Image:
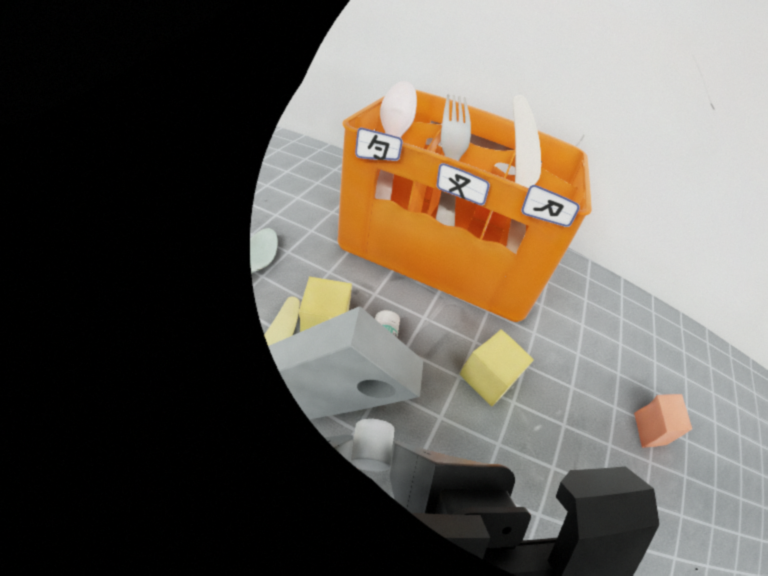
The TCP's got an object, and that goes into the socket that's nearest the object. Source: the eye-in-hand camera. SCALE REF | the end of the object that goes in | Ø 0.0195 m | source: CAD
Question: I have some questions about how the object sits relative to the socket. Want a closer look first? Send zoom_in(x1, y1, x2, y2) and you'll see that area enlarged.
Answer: zoom_in(300, 330, 460, 490)
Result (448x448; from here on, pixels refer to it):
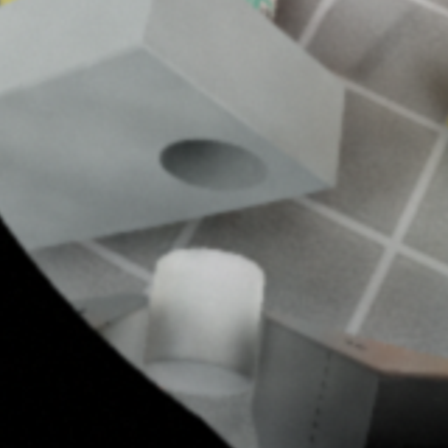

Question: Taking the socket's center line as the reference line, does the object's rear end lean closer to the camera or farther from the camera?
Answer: closer

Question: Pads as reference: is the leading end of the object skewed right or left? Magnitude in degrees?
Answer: right, 2°

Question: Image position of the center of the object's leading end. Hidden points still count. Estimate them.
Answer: (210, 271)

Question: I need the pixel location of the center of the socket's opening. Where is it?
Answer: (213, 166)

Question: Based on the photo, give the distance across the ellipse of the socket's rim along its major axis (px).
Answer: 110 px

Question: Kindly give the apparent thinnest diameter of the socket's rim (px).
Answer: 48 px

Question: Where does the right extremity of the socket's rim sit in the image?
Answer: (268, 174)

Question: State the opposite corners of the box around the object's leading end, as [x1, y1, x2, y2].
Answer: [157, 247, 264, 293]

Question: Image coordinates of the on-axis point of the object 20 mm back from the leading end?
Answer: (195, 373)

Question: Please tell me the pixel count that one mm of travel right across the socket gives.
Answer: 5.3

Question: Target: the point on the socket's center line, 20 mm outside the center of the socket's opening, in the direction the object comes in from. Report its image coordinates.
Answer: (197, 261)

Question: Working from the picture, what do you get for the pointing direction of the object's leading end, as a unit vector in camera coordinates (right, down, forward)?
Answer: [0.11, -0.69, 0.72]

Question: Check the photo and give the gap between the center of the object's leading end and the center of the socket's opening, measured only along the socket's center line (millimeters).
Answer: 21.6 mm

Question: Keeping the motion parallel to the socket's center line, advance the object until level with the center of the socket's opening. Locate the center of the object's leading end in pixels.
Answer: (227, 168)
